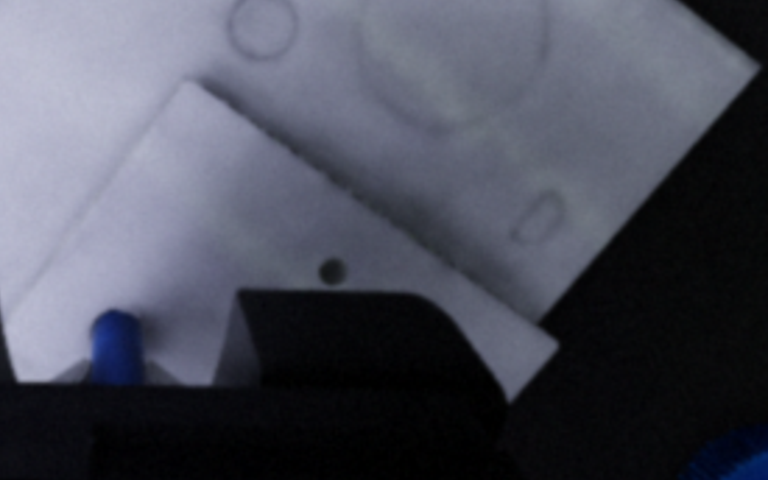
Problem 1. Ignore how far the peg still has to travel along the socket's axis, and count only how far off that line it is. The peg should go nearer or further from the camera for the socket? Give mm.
Further, 1.6 mm.

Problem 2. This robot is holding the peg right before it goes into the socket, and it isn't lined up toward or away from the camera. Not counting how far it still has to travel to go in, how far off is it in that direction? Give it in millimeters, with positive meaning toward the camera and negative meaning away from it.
+1.6 mm

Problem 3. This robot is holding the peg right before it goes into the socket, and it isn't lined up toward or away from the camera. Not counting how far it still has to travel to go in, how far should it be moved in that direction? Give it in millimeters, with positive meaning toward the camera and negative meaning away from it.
-1.6 mm
